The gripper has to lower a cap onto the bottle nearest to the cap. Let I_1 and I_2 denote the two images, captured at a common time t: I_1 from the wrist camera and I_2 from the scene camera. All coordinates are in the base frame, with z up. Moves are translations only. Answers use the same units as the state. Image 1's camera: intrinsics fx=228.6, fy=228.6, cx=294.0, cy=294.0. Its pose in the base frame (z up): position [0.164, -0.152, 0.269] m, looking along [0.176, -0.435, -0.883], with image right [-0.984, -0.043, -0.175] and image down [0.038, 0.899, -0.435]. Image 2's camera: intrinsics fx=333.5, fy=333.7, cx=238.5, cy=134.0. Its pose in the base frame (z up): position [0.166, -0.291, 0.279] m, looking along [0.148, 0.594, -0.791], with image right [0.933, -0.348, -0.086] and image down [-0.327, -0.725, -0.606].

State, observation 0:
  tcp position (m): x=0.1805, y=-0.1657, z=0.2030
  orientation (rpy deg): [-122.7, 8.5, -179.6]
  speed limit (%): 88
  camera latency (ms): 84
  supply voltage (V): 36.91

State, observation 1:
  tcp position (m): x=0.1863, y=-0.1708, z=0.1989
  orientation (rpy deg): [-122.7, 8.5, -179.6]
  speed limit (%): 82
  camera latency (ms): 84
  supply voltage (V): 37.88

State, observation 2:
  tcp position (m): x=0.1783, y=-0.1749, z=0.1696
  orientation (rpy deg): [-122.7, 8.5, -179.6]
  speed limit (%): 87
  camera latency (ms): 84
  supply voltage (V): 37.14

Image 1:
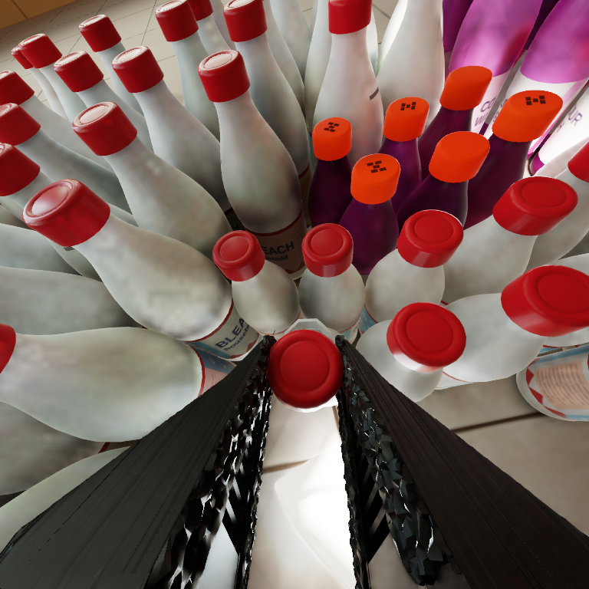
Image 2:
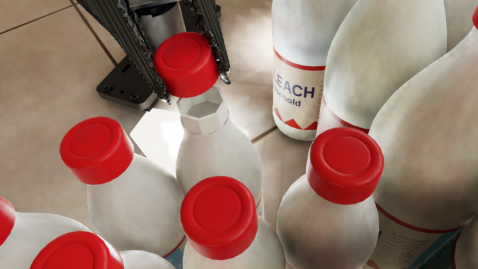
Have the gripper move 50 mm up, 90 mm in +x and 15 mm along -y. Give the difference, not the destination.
x=0.0900, y=-0.0150, z=0.0500
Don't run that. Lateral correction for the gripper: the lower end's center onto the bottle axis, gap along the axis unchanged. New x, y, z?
x=0.1781, y=-0.1894, z=0.1696
